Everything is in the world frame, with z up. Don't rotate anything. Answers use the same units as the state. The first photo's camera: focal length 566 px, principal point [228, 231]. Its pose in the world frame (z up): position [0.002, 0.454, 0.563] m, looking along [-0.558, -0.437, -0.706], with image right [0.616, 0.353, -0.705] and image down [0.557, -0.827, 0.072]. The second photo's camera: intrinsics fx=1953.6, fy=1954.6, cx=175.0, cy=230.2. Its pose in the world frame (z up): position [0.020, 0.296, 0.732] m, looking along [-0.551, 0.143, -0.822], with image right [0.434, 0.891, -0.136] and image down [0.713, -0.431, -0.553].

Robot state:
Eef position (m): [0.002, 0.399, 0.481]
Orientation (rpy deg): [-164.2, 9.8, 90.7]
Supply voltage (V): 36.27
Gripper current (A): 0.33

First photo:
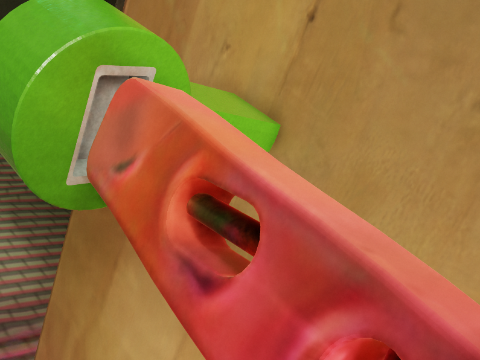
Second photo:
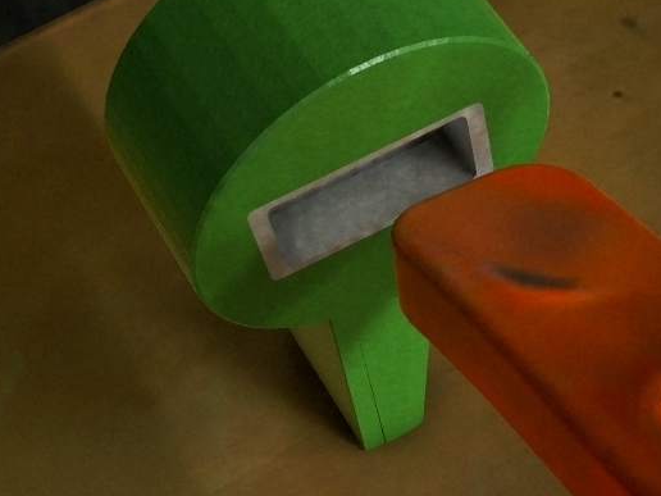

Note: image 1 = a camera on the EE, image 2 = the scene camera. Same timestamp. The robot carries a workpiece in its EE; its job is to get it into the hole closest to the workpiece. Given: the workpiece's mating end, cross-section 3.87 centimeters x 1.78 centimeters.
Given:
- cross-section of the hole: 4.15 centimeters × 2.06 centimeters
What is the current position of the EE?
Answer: [0.002, 0.399, 0.481]

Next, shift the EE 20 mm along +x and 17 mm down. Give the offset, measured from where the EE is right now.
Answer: [0.020, 0.000, -0.017]
